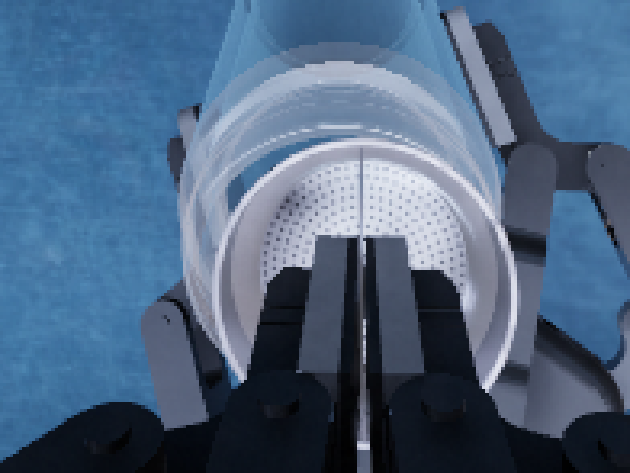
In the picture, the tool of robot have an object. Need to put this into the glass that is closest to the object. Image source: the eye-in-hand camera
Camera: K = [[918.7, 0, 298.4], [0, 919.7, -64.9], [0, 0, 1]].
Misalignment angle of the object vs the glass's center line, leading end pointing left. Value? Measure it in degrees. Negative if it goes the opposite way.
-1
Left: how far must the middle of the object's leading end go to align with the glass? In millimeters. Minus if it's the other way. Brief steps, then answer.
Leading end at [363, 265], glass at [340, 269]
Gap along the axis ≈ 9.2 mm
Pushed straight in, it lands at [361, 238]
Its miss has a component of 22.0 px right
Scale that way ≈ 5.2 px/mm
Offset = 22.0 / 5.2 = 4.2 mm
=> 4.2
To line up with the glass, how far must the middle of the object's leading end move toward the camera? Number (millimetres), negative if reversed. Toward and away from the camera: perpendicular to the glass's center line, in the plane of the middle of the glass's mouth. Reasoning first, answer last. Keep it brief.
Leading end at [363, 265], glass at [340, 269]
Gap along the axis ≈ 9.2 mm
Pushed straight in, it lands at [361, 238]
Its miss has a component of 30.2 px toward the camera
Scale that way ≈ 4.65 px/mm
Offset = 30.2 / 4.65 = 6.5 mm
=> -6.5
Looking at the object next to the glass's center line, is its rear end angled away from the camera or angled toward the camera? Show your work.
If it were straight, the object would be seen about 33° from end-on
It's seen about 17° from end-on
Its rear end leans 33 - 17 = 16° toward the camera, so its leading end points away from the camera
=> toward
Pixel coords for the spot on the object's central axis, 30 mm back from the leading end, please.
[365, 328]
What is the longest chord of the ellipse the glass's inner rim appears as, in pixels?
287 px
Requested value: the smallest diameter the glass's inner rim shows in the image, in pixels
252 px
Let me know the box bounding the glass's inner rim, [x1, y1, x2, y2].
[198, 137, 485, 390]
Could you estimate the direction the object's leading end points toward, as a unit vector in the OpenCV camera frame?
[0.06, 0.05, 1.00]
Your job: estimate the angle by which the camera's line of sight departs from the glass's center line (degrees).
33°
